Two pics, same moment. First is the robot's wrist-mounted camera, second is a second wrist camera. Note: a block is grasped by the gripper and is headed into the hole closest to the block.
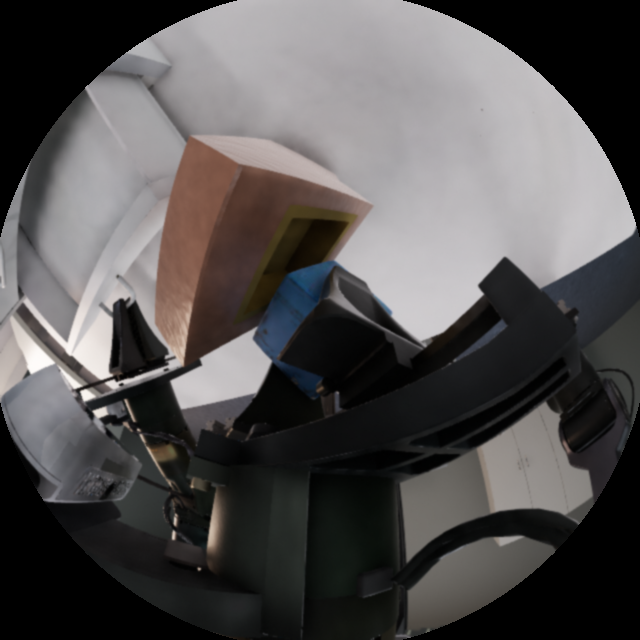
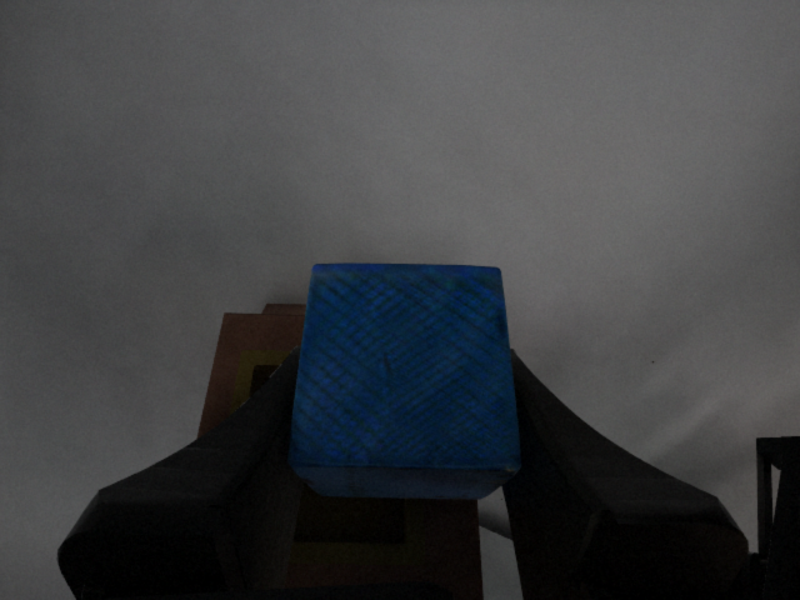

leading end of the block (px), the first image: [293, 296]
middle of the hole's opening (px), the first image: [300, 263]
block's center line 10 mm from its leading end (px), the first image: [305, 308]
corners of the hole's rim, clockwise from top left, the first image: [292, 217], [350, 221], [304, 288], [243, 315]
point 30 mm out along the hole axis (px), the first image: [344, 303]
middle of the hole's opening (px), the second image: [323, 446]
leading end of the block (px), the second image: [402, 414]
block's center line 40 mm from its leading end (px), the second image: [404, 368]
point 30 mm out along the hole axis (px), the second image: [311, 421]
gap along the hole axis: 3.4 mm
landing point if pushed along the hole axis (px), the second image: [402, 417]
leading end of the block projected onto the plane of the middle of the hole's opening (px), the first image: [289, 293]
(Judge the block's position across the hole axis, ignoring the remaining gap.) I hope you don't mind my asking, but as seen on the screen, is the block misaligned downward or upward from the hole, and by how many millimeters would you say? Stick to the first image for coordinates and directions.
Downward, 15.5 mm
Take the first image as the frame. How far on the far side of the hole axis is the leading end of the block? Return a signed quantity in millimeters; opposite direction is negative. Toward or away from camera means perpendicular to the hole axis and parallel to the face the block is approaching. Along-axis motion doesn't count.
21.8
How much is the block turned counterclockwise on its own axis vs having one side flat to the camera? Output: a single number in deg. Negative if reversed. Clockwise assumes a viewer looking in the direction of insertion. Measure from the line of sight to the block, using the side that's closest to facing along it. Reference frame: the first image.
35
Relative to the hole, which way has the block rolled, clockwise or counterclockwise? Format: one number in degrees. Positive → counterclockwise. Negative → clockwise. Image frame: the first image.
0
